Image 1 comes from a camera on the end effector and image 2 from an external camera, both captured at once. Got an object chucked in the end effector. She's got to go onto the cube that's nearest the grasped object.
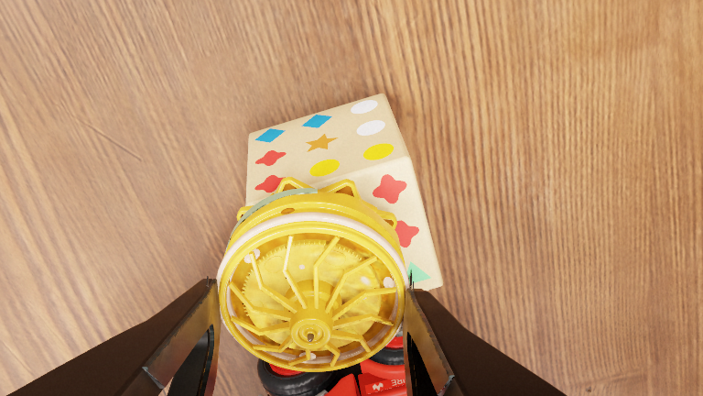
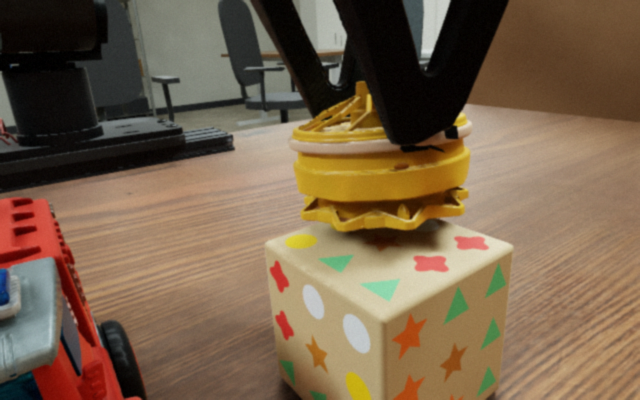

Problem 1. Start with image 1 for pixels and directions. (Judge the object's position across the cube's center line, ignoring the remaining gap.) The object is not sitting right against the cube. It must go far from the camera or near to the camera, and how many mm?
Far from the camera, by 6.6 mm.
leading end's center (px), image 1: (316, 248)
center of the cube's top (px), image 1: (351, 249)
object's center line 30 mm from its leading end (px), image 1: (312, 317)
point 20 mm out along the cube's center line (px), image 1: (359, 290)
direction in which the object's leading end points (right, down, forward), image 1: [-0.01, -0.51, 0.86]
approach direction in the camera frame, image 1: [-0.12, -0.50, 0.86]
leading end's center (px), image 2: (382, 204)
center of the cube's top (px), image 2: (384, 241)
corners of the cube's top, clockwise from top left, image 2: (262, 239), (384, 197), (517, 243), (383, 318)
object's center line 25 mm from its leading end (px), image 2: (377, 120)
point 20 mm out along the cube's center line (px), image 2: (384, 172)
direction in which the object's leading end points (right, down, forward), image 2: [0.10, 0.96, 0.26]
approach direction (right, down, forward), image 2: [0.05, 0.93, 0.35]
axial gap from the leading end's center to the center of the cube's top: 6.2 mm
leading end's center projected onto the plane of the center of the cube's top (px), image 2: (382, 223)
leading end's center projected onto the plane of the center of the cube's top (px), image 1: (314, 237)
